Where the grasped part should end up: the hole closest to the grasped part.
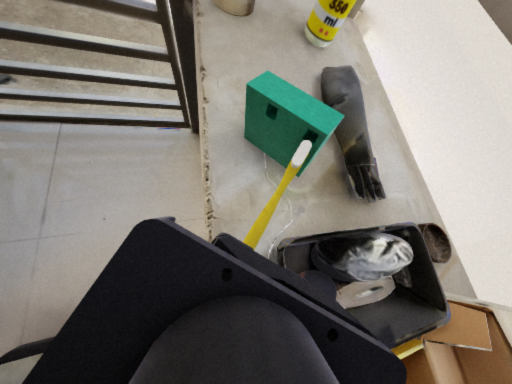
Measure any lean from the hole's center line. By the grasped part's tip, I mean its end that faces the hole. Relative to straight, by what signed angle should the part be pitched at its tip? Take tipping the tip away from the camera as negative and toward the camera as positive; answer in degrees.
-12°

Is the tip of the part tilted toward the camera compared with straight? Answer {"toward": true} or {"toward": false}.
{"toward": true}

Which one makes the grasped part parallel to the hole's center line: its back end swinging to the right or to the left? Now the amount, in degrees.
12 degrees left

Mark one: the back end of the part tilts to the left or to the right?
right

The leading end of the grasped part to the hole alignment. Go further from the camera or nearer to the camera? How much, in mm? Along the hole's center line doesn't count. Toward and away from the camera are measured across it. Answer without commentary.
1 mm nearer

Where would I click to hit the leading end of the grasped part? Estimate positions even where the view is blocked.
(307, 143)

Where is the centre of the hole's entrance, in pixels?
(310, 137)

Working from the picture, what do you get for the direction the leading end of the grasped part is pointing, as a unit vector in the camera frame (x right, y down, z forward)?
[0.52, -0.84, 0.19]

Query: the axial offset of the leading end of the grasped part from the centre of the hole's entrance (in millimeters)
8

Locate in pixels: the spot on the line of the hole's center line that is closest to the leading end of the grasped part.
(306, 141)

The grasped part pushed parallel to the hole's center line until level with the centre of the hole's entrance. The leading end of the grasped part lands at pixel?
(311, 139)

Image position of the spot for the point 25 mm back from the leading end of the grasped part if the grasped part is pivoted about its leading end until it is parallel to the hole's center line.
(293, 158)
